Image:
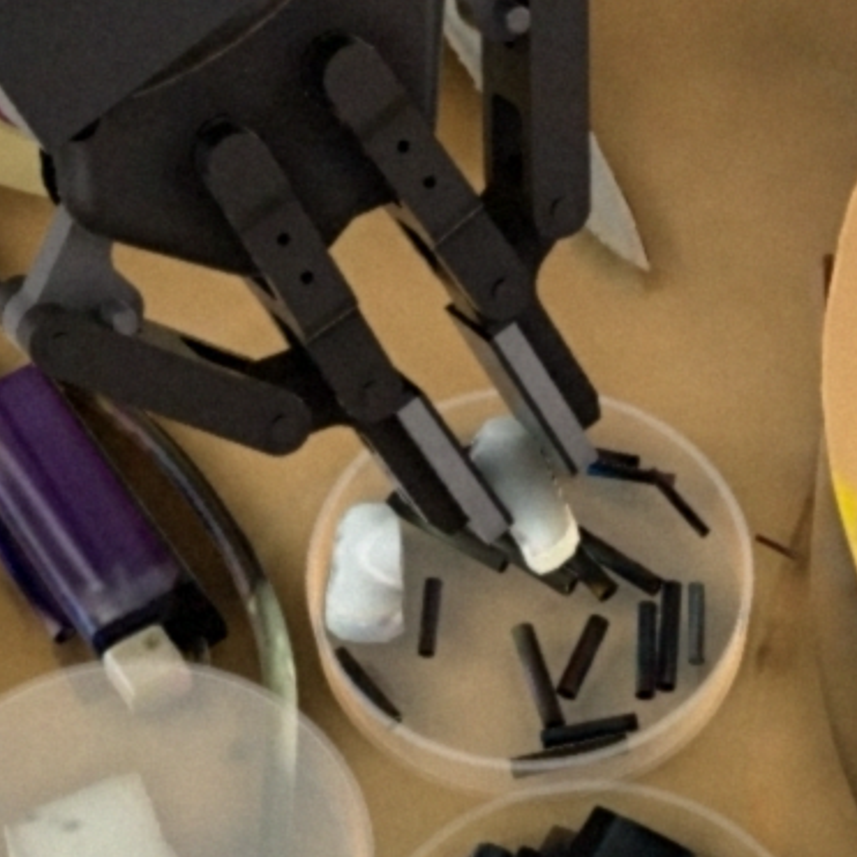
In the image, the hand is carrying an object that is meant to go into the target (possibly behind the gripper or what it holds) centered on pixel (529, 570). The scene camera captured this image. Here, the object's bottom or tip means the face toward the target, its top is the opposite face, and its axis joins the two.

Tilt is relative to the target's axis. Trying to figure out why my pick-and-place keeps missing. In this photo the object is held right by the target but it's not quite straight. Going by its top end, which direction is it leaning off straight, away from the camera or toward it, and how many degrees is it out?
Toward the camera, 3°
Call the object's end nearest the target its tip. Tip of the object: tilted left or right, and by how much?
Right by 12°
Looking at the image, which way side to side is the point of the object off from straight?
Right
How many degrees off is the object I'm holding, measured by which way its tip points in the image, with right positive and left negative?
12°
